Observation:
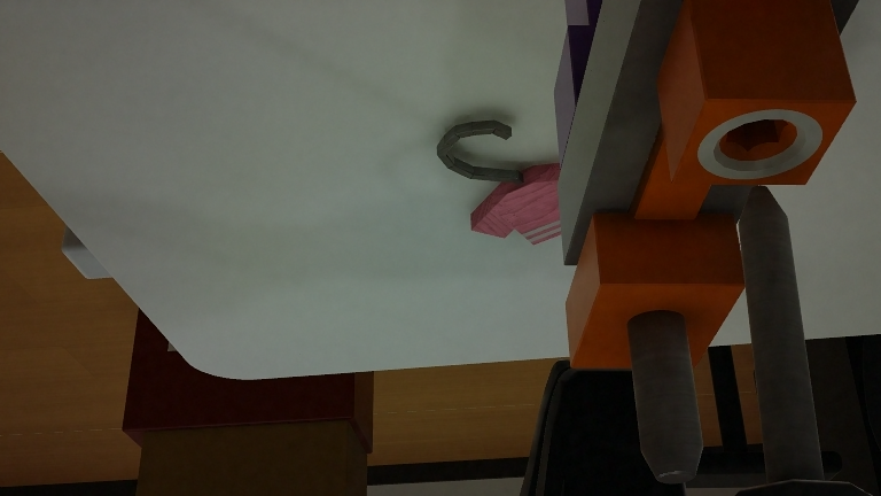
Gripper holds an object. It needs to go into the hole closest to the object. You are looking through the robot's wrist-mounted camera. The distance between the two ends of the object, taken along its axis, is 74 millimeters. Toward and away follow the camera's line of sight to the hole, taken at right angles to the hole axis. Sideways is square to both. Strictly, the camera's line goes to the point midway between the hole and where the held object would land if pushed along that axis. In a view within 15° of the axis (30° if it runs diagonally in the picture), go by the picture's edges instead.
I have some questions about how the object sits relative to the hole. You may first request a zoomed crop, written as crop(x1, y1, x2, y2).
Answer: crop(471, 20, 881, 430)
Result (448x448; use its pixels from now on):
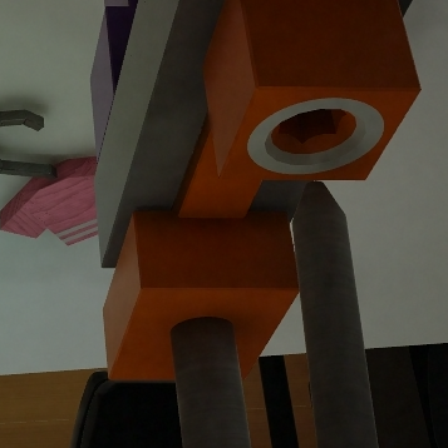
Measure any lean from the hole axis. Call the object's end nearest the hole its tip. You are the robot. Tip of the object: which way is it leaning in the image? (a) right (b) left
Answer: a
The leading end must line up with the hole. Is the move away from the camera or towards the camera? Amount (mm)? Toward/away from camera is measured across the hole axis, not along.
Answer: Towards, 5.3 mm
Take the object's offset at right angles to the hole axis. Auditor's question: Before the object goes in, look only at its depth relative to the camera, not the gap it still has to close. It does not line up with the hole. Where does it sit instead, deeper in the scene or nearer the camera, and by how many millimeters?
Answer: Deeper in the scene, 5.3 mm
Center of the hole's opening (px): (314, 137)
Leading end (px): (314, 183)
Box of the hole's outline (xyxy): [268, 111, 361, 162]
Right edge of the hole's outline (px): (361, 128)
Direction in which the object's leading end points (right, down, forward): [0.04, -0.87, 0.49]
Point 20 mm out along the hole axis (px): (346, 294)
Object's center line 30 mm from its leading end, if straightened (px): (362, 427)
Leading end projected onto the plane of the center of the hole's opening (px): (310, 164)
